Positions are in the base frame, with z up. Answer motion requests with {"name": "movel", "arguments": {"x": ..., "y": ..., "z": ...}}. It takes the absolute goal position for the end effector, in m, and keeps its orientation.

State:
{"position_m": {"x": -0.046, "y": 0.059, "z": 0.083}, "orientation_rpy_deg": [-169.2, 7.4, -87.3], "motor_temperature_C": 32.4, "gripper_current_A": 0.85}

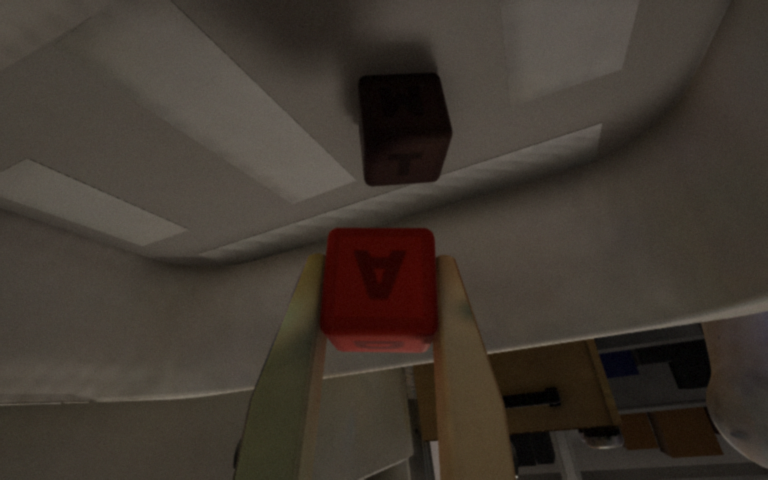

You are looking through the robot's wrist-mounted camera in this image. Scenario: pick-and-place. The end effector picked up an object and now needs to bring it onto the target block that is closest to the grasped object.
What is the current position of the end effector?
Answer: {"x": -0.046, "y": 0.059, "z": 0.083}

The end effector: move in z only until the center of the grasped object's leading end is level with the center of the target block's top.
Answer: {"name": "movel", "arguments": {"x": -0.046, "y": 0.059, "z": 0.046}}

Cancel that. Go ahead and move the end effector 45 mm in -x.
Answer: {"name": "movel", "arguments": {"x": -0.091, "y": 0.059, "z": 0.083}}
